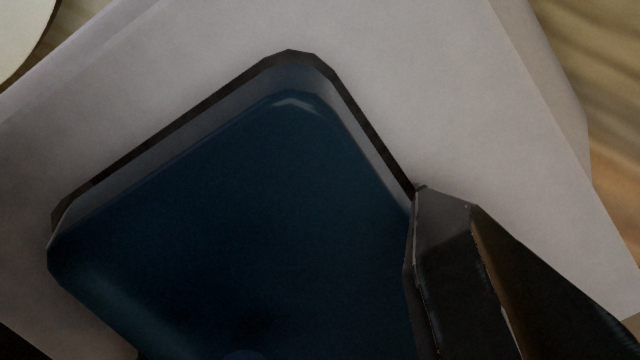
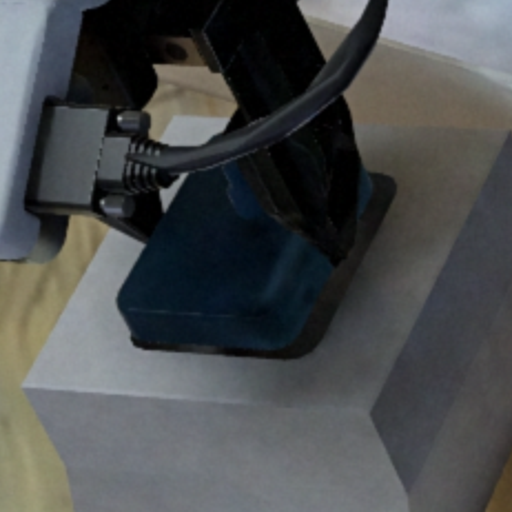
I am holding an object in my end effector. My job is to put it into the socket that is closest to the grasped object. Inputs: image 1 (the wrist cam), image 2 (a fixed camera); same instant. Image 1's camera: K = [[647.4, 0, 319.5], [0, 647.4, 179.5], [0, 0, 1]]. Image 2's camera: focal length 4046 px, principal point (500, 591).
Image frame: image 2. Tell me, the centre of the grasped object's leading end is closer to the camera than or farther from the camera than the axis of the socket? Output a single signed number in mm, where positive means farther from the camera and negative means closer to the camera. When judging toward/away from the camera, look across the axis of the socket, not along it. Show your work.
Image 2: leading end at (256, 253), socket at (267, 255)
Image 1: leading end at (291, 271), socket at (292, 272)
Let g be the gap along the axis, d the offset away from image 2's camera, and s the offset to the right in image 2
s ≈ -2.3 mm
In image 2 it looks 1.6 mm out along the axis: 0.77 g + 0.64 d = 1.6
In image 1 it looks -0.1 mm across the axis (right is positive): 0.97 d - 0.23 s = -0.1
Solving: g = 2.6 mm, d = -0.6 mm
Final answer: -0.6
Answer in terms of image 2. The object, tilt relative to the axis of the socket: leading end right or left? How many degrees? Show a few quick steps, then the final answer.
Leading end at (256, 253)
20 mm back along its center line: (225, 194)
If it were straight, that would be at (227, 193)
The difference has a component of 2.2 px left
At about 4.28 px/mm, that's 2.2 / 4.28 = 0.5 mm
Its back end leans asin(0.5 / 20) = 1° that way, so its leading end points right
Final answer: 1° right
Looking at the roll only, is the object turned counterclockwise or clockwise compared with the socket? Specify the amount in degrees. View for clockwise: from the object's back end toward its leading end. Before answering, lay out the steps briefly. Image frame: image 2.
Across its leading end, its midline runs from (174, 248) to (340, 258)
Matched to the socket, that would run from (173, 249) to (340, 256)
So it's rolled about 1° clockwise
Final answer: 1° clockwise
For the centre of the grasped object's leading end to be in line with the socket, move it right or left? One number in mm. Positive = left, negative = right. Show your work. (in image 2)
Leading end at (256, 253), socket at (267, 255)
Gap along the axis ≈ 2.6 mm
Pushed straight in, it lands at (259, 260)
Its miss has a component of 9.6 px left
Scale that way ≈ 4.21 px/mm
Offset = 9.6 / 4.21 = 2.3 mm
Final answer: -2.3
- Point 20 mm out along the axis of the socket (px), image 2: (239, 195)
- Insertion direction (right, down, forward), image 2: [0.29, 0.64, 0.71]
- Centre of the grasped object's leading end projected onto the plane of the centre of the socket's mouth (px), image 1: (291, 260)
